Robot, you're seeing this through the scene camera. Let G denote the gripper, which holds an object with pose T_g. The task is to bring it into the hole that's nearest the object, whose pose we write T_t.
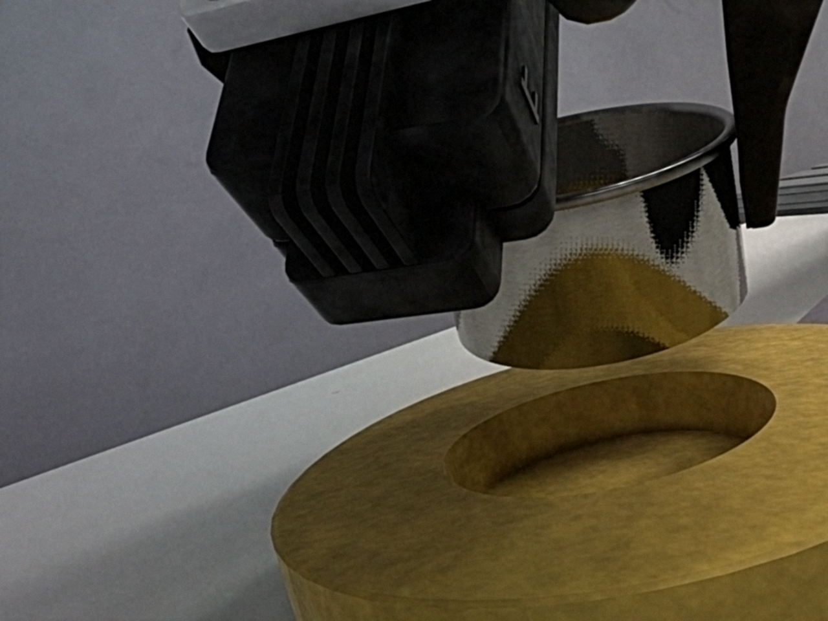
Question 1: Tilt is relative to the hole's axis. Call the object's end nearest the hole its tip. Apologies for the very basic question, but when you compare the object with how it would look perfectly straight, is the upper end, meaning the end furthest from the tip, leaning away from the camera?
No

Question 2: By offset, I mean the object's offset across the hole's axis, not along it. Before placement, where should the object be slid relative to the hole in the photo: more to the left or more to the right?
It should be slid more to the left.

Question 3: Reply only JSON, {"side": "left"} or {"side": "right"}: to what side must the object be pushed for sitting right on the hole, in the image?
{"side": "left"}

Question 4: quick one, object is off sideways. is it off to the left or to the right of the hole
to the right

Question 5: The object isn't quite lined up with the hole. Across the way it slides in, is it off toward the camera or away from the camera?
away

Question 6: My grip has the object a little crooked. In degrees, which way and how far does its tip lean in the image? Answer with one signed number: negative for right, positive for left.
2°

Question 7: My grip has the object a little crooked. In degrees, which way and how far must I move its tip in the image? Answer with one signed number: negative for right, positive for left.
-2°
